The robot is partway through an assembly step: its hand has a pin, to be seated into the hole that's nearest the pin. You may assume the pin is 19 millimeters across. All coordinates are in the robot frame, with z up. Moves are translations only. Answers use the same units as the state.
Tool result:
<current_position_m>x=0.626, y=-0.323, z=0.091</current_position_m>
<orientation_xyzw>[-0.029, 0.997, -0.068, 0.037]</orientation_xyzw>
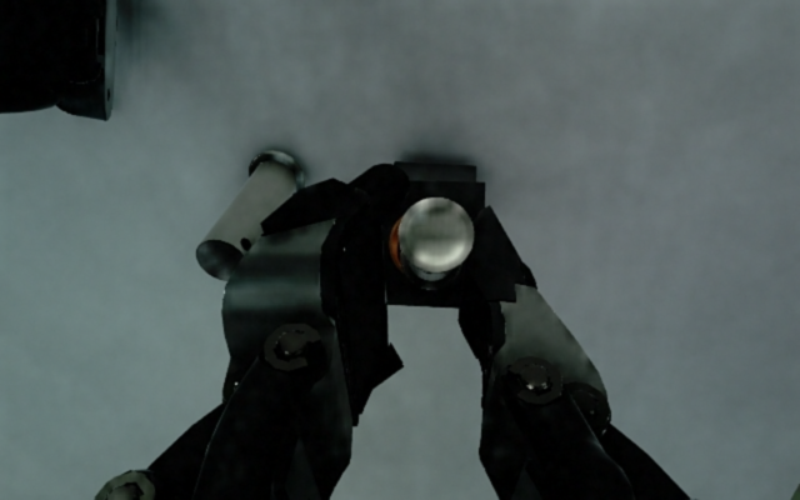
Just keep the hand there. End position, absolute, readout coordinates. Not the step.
x=0.626, y=-0.323, z=0.091
